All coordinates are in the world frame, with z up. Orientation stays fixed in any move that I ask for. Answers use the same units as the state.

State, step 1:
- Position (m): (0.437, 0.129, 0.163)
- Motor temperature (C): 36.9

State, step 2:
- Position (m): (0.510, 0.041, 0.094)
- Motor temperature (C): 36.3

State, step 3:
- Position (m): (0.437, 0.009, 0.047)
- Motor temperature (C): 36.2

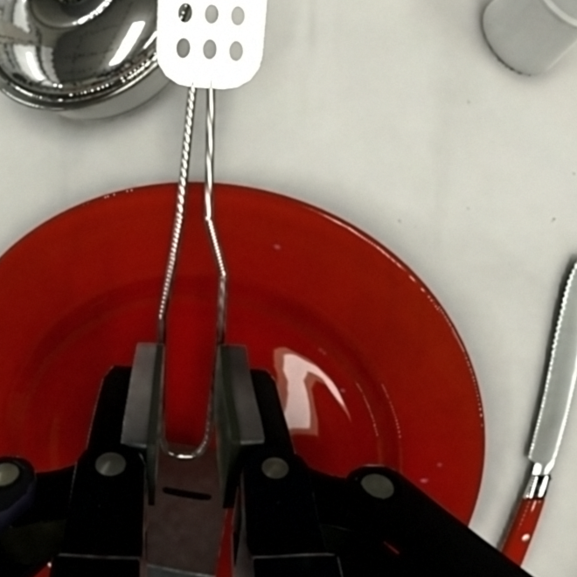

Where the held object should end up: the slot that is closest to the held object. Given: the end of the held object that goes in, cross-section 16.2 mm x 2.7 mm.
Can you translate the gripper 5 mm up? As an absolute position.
(0.437, 0.009, 0.052)

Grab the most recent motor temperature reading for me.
36.2 C
